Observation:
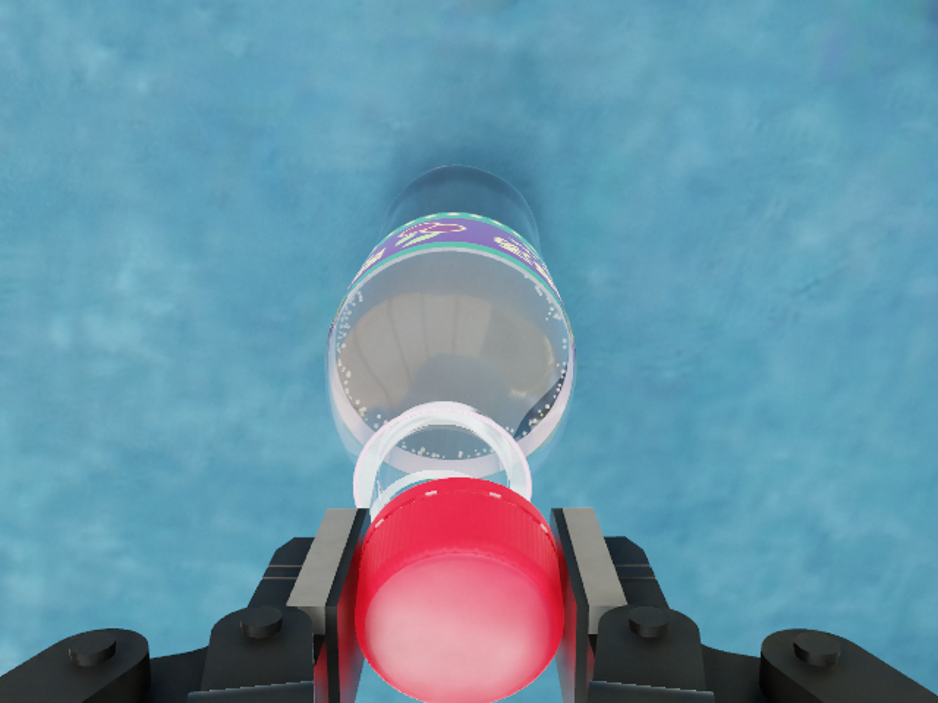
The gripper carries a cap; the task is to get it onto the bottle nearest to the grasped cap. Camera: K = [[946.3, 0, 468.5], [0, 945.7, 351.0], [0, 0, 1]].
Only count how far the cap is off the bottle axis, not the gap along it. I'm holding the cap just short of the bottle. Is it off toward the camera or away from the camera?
It's off toward the camera.
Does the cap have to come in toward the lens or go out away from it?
out
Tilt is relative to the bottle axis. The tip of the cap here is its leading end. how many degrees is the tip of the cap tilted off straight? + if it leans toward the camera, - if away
+4°
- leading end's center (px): (459, 560)
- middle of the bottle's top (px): (439, 535)
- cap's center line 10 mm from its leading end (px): (459, 601)
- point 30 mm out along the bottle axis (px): (430, 646)
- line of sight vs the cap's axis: 36°
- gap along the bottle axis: 11.2 mm
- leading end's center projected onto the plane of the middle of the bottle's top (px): (460, 524)
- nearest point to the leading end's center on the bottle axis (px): (436, 572)
